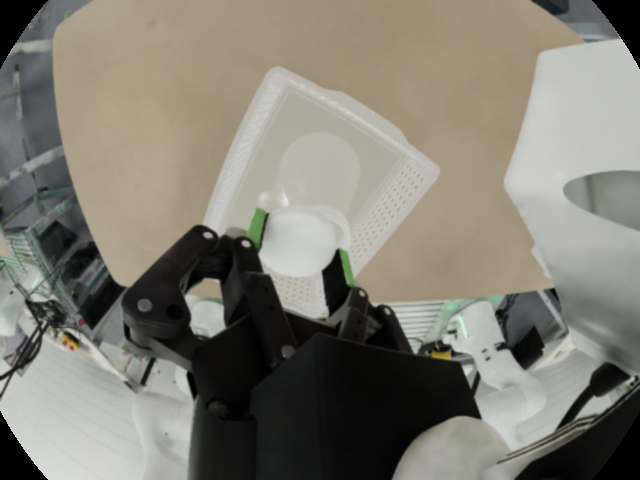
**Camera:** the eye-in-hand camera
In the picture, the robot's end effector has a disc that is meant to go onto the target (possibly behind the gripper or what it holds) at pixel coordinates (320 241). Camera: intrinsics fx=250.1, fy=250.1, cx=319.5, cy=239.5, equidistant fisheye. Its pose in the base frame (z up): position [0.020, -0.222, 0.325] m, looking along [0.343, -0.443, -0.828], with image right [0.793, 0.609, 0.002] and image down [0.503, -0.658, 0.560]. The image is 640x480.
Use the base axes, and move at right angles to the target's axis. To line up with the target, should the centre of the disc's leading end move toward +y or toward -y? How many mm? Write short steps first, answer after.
Move to the right ≈ 16.5 mm, along [0.84, 0.55, 0.00]
Move further from the camera ≈ 6.6 mm, along [0.55, -0.84, 0.00]
y: 16.5 × 0.55 + 6.6 × -0.84 = 3.5 mm
Answer: +y, 3.5 mm
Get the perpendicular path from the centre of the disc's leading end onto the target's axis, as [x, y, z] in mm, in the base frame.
[17.4, 3.5, 0.0]
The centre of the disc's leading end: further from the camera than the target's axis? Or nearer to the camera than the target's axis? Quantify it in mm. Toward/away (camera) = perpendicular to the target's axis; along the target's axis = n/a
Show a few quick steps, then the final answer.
Leading end at (297, 237), target at (320, 241)
Gap along the axis ≈ 6.7 mm
Pushed straight on, it lands at (297, 232)
Its miss has a component of 7.6 px nearer to the camera
Scale that way ≈ 1.15 px/mm
Offset = 7.6 / 1.15 = 6.6 mm
Answer: nearer, 6.6 mm
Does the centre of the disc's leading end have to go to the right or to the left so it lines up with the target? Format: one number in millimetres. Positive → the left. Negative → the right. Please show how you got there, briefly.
Leading end at (297, 237), target at (320, 241)
Gap along the axis ≈ 6.7 mm
Pushed straight on, it lands at (297, 232)
Its miss has a component of 22.7 px to the left
Scale that way ≈ 1.38 px/mm
Offset = 22.7 / 1.38 = 16.4 mm
Answer: -16.4
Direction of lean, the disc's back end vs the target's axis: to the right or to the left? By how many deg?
right, 2 degrees
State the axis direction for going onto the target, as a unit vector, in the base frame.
[0.00, 0.00, -1.00]
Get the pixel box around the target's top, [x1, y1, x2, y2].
[289, 213, 351, 265]
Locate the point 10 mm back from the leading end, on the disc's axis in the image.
(296, 246)
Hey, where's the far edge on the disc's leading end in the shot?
(296, 265)
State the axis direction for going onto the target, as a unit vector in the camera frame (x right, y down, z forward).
[0.00, -0.56, 0.83]
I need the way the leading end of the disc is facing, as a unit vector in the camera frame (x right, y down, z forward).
[-0.03, -0.60, 0.80]
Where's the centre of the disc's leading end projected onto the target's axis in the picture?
(320, 246)
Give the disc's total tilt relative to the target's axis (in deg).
4 degrees
